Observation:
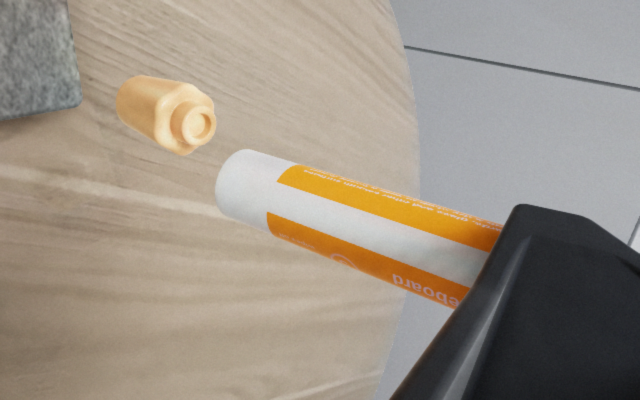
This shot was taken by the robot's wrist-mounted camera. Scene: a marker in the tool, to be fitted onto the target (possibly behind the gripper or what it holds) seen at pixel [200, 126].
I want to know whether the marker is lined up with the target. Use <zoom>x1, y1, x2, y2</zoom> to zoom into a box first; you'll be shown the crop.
<zoom>140, 40, 370, 270</zoom>
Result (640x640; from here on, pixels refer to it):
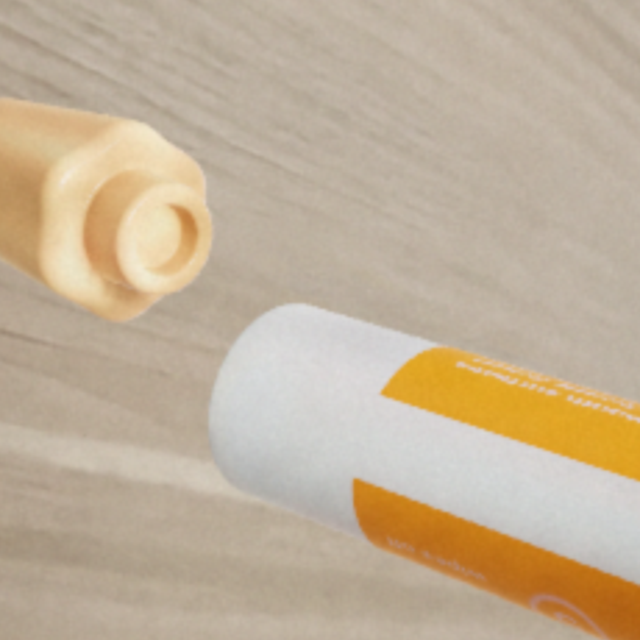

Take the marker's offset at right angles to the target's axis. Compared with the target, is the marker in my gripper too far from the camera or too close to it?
It's too far from the camera.

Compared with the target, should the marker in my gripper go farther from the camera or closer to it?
It should go closer to the camera.

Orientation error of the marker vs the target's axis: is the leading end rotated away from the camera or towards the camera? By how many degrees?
Towards, 3.8°

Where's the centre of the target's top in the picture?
(168, 241)

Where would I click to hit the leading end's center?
(279, 399)

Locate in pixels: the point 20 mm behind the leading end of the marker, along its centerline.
(457, 463)

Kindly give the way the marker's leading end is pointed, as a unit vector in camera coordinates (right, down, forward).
[-0.81, -0.27, 0.52]

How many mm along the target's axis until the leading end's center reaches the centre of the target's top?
17.1 mm

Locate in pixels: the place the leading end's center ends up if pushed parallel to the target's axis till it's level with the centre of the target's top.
(162, 344)

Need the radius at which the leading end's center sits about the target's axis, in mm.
10.1 mm
